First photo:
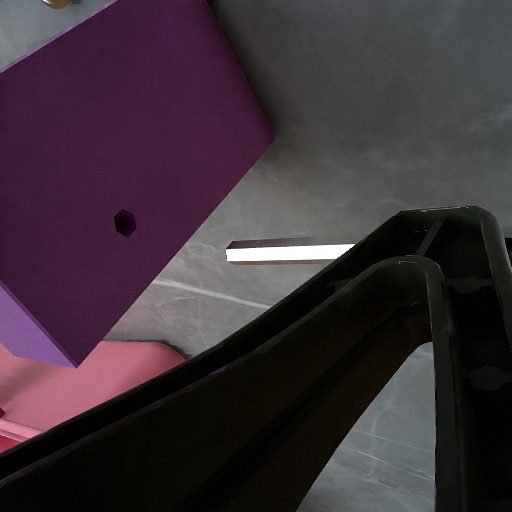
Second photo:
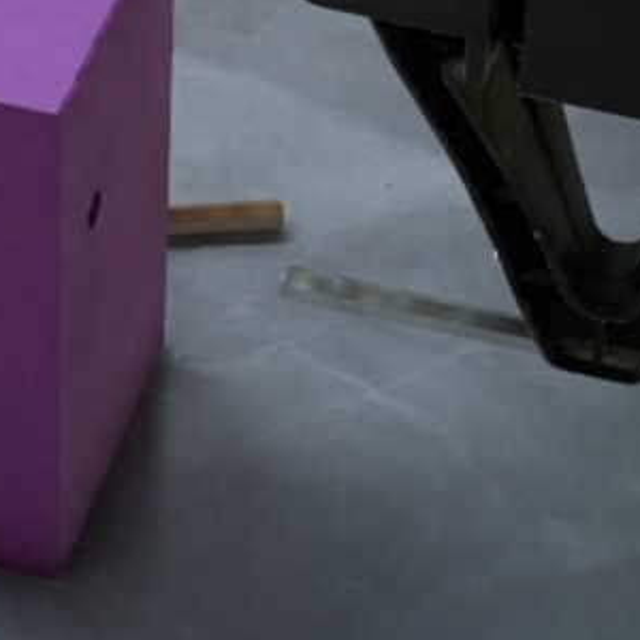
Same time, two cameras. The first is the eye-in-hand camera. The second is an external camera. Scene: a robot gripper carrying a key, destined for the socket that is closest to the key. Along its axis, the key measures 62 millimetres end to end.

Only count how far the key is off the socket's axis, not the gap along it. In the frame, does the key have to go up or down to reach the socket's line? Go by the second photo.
It has to go up in the frame.
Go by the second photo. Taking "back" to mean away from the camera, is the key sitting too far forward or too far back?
too far forward
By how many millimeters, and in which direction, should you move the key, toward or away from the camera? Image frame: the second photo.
7.1 mm away from the camera
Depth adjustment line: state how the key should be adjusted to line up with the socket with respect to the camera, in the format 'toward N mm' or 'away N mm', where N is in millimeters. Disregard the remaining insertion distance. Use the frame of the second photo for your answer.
away 7.1 mm
